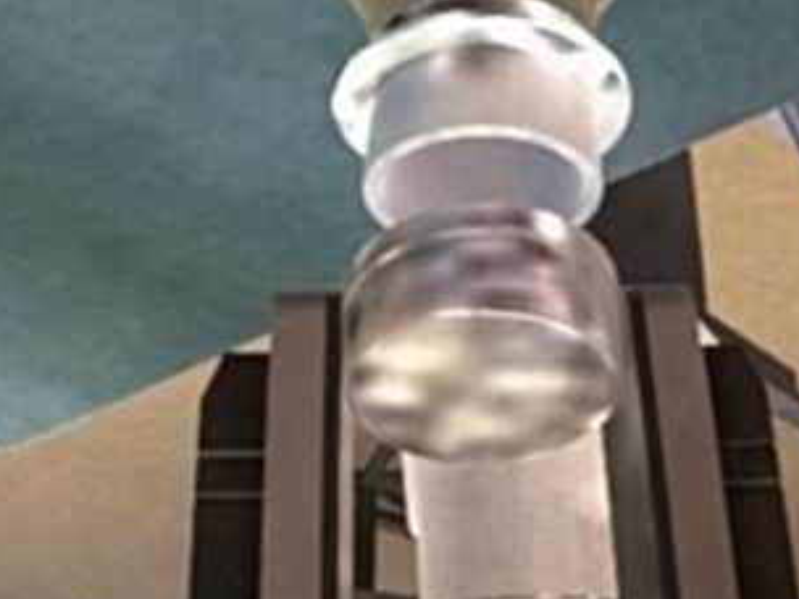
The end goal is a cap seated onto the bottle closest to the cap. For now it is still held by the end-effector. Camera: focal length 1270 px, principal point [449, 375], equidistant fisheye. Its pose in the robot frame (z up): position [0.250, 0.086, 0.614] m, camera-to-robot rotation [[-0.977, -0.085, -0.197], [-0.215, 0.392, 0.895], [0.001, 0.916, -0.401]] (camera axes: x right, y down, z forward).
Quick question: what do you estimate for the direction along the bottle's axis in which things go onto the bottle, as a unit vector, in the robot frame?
[0.00, 0.00, -1.00]
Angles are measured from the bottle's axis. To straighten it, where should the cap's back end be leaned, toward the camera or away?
It should be leaned away from the camera.
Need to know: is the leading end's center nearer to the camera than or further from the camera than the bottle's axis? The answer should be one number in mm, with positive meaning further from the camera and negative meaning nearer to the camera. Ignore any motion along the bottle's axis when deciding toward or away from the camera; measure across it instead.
2.5
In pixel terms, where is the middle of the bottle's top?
[482, 197]
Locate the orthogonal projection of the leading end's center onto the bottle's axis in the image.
[484, 284]
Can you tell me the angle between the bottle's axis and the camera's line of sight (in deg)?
58
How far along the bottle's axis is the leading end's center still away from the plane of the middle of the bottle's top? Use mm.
10.3 mm
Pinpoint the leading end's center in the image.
[479, 296]
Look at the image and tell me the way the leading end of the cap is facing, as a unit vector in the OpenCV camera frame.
[-0.03, -0.81, 0.59]
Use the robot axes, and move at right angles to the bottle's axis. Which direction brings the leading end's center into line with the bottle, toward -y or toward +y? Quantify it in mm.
2.6 mm -y
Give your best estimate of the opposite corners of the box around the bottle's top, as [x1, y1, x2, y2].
[363, 129, 601, 254]
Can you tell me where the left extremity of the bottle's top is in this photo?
[362, 199]
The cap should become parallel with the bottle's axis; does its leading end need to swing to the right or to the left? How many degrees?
2° right
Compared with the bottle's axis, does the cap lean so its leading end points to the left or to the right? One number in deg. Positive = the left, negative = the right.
2
